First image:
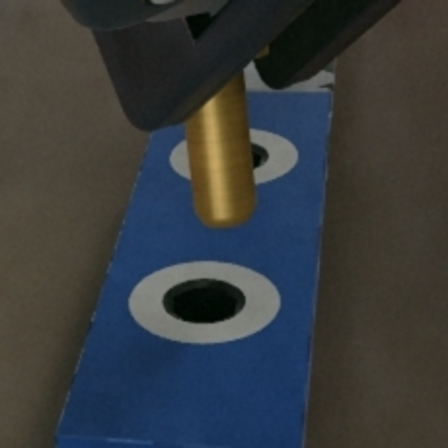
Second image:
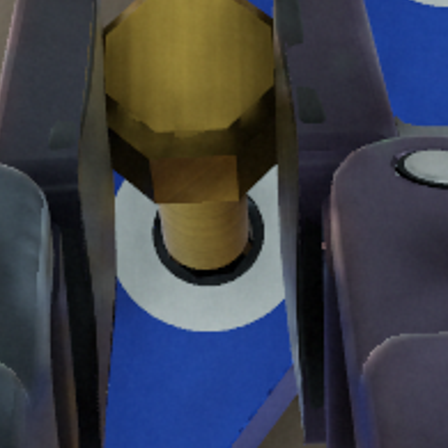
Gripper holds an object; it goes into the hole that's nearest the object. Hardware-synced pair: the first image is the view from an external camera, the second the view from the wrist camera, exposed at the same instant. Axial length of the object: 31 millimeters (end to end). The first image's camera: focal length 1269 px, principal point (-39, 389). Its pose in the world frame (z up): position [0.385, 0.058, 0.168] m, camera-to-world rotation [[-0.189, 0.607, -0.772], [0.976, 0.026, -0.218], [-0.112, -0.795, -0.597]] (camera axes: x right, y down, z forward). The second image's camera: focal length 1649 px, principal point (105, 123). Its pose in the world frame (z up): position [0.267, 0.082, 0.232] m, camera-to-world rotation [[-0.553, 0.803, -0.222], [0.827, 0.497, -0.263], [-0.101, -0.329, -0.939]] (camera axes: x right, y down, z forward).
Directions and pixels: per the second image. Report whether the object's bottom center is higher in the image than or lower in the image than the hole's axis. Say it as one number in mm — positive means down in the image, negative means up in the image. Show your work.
Bottom at (206, 241), hole at (207, 231)
Gap along the axis ≈ 15.2 mm
Pushed straight in, it lands at (213, 279)
Its miss has a component of 48.1 px down in the image
Scale that way ≈ 9.38 px/mm
Offset = 48.1 / 9.38 = 5.1 mm
Answer: 5.1
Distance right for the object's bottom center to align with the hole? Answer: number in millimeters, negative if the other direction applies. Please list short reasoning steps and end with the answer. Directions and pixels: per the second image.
Bottom at (206, 241), hole at (207, 231)
Gap along the axis ≈ 15.2 mm
Pushed straight in, it lands at (213, 279)
Its miss has a component of 4.4 px right
Scale that way ≈ 9.72 px/mm
Offset = 4.4 / 9.72 = 0.5 mm
Answer: -0.5
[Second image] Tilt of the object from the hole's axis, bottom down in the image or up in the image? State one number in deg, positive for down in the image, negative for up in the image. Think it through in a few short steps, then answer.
Bottom at (206, 241)
30 mm back along its center line: (189, 65)
If it were straight, that would be at (189, 139)
The difference has a component of 76.9 px up in the image
At about 12.05 px/mm, that's 76.9 / 12.05 = 6.4 mm
Its top leans asin(6.4 / 30) = 12° that way, so its bottom points down in the image
Answer: 12
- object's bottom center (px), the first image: (227, 221)
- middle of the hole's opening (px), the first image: (203, 300)
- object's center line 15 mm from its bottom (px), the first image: (214, 109)
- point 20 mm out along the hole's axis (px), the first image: (203, 174)
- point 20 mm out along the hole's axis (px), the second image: (198, 174)
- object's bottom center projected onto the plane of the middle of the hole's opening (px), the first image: (225, 317)
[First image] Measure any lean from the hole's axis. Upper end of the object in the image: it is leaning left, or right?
left
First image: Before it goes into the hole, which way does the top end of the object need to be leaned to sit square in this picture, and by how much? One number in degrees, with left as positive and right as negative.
-6°
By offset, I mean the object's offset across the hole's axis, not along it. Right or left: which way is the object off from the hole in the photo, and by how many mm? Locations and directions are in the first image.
Right, 3.1 mm
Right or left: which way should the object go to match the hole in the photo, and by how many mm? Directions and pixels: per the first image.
Left, 3.1 mm
